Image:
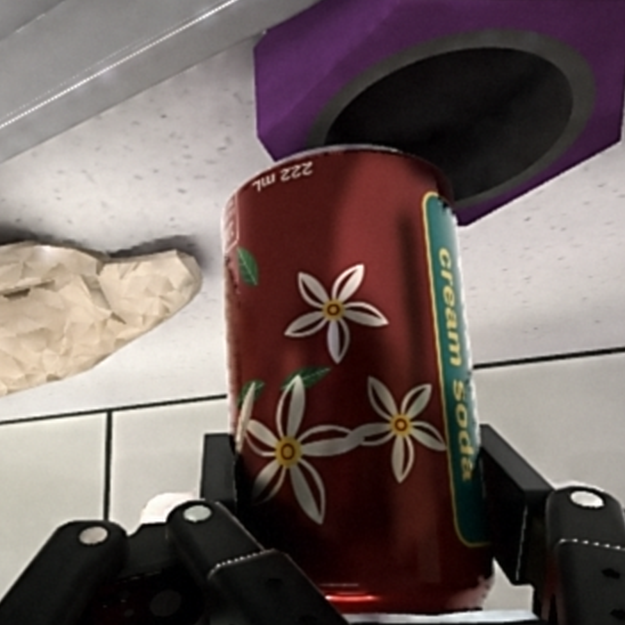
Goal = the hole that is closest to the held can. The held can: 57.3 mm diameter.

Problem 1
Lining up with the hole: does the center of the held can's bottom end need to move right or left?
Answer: Right
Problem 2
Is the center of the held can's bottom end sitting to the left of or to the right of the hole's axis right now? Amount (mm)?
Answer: Left, 28 mm
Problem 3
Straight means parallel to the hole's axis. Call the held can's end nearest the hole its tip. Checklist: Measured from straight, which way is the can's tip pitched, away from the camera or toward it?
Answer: The tip is pitched 6° toward the camera.
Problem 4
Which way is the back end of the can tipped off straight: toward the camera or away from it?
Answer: The back end is tipped away from the camera.
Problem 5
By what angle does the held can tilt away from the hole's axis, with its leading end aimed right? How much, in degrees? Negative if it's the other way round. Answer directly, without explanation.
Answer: 1
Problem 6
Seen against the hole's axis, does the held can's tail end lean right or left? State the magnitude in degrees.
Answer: Left, 1°
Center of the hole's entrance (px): (440, 141)
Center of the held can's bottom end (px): (332, 194)
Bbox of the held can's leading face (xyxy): [238, 139, 430, 234]
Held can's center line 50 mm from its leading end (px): (345, 384)
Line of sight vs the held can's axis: 63°
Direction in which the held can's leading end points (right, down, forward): [-0.03, -0.98, 0.20]
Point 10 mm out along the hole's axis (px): (445, 175)
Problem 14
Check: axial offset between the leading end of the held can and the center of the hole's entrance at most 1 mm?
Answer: No
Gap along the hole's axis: 11 mm
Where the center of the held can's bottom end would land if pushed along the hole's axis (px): (329, 158)
